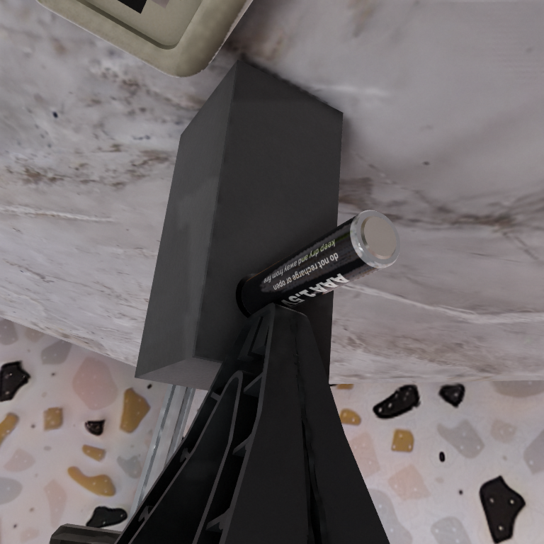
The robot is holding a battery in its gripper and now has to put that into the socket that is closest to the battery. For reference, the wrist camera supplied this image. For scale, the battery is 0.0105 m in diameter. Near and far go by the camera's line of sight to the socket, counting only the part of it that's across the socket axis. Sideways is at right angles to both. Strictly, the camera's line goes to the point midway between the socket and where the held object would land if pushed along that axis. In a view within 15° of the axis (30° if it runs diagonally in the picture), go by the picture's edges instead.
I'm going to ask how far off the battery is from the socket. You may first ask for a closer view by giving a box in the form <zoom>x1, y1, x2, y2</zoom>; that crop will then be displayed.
<zoom>190, 200, 350, 360</zoom>
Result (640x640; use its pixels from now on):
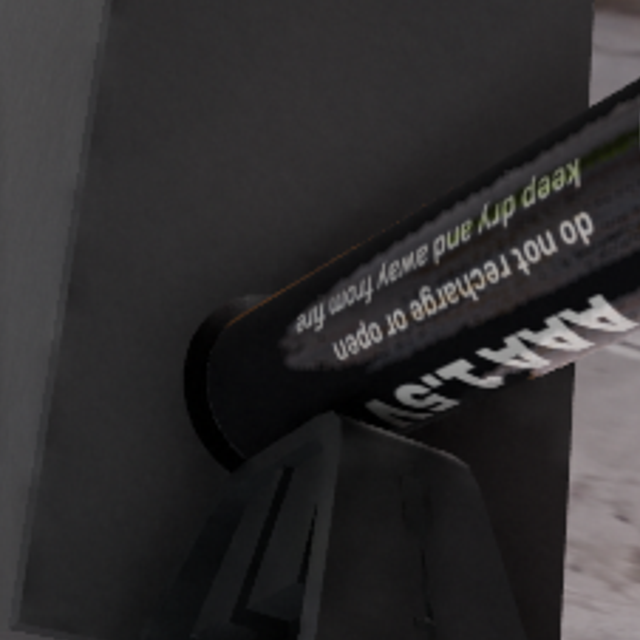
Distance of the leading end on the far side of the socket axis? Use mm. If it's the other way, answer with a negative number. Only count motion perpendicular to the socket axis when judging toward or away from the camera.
-1.6
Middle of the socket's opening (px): (272,391)
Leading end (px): (269,397)
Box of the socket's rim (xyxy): [183, 294, 358, 490]
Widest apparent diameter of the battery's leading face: 163 px
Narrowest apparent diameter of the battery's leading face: 138 px
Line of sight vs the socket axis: 33 degrees
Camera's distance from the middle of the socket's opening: 12.8 cm
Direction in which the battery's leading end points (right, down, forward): [-0.50, 0.29, 0.82]
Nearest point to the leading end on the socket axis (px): (287,384)
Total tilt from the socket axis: 1 degree
